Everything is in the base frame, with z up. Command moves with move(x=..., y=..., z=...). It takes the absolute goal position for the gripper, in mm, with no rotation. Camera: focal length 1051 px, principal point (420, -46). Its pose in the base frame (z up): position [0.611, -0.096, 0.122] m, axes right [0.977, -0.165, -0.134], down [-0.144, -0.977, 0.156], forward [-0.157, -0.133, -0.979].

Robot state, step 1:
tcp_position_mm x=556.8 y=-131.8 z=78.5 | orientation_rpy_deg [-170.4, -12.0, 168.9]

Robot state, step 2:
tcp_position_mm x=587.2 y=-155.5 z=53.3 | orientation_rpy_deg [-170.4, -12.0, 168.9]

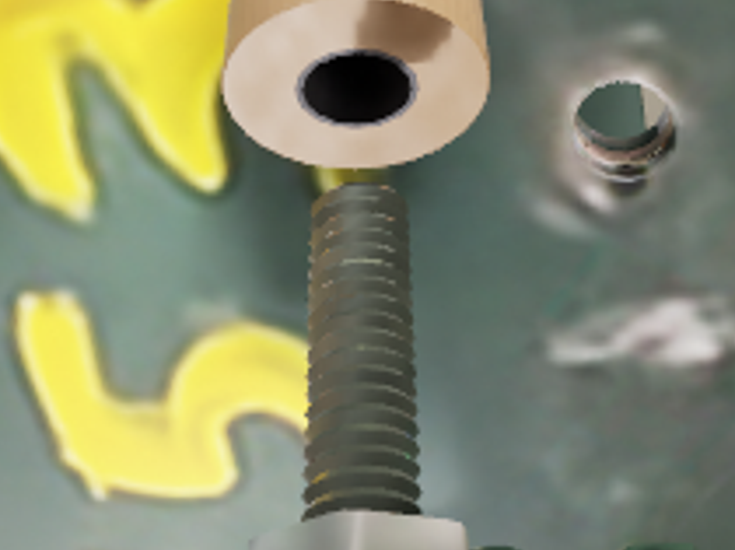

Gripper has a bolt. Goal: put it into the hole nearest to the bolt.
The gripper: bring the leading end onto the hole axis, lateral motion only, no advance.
move(x=587.9, y=-152.9, z=55.1)

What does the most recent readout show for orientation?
[-170.4, -12.0, 168.9]
